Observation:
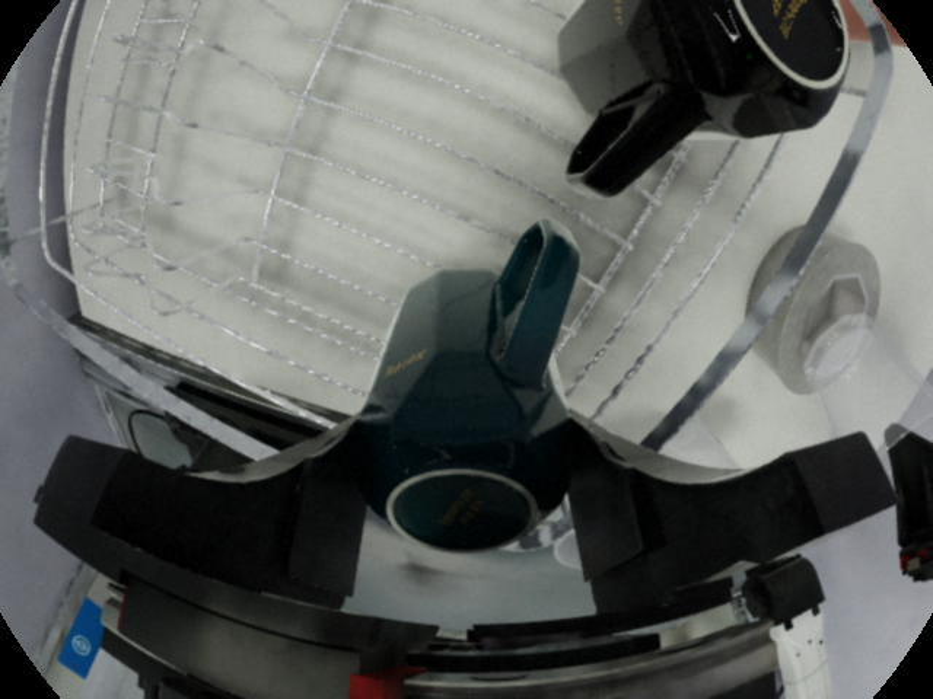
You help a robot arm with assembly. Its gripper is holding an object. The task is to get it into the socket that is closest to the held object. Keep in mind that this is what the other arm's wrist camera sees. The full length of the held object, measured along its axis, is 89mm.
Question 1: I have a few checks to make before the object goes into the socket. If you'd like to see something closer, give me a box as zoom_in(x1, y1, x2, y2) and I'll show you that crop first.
zoom_in(690, 220, 910, 440)
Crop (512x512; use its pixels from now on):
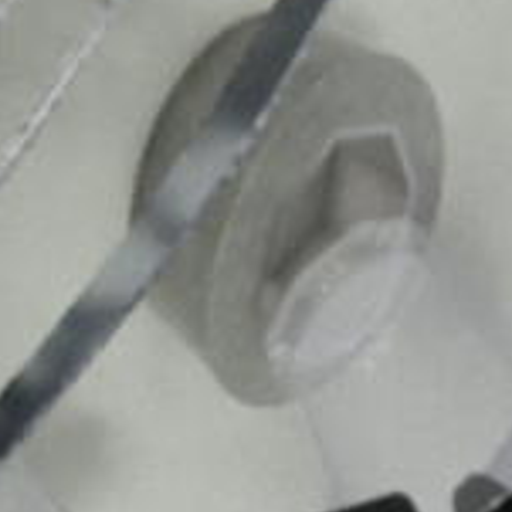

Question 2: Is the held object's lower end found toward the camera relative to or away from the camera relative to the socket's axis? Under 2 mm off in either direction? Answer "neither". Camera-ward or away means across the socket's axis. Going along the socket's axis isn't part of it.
toward

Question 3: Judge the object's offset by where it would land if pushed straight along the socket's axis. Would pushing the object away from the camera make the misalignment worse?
No

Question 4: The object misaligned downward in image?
Yes
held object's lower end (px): (342, 300)
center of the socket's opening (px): (341, 245)

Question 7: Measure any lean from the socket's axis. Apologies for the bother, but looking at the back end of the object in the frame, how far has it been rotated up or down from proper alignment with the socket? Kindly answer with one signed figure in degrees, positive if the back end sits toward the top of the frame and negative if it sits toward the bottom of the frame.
-12°

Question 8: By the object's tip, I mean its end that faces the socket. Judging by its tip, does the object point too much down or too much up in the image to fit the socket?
up
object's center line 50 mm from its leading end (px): (426, 430)
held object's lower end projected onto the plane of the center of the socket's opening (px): (309, 271)
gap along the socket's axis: 16.9 mm
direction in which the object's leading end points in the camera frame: [0.07, -0.69, 0.72]
